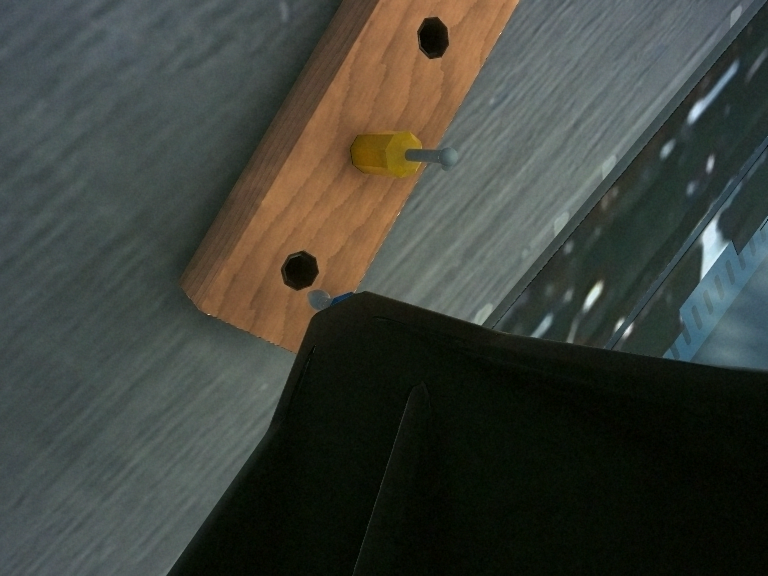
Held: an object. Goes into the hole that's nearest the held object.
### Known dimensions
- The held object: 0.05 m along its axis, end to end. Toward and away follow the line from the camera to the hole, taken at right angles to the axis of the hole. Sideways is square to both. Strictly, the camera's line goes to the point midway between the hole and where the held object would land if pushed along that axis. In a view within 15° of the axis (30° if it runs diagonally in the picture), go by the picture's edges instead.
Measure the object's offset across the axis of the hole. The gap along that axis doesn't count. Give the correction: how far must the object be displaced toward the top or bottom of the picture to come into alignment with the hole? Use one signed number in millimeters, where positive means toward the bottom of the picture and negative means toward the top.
-3.5 mm
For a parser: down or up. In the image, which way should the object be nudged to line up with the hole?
up
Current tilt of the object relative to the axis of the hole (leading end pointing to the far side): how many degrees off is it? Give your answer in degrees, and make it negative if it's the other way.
-1
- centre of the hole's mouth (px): (300, 270)
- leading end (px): (310, 294)
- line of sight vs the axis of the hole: 25°
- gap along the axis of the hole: 7.4 mm
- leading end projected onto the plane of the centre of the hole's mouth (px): (297, 286)
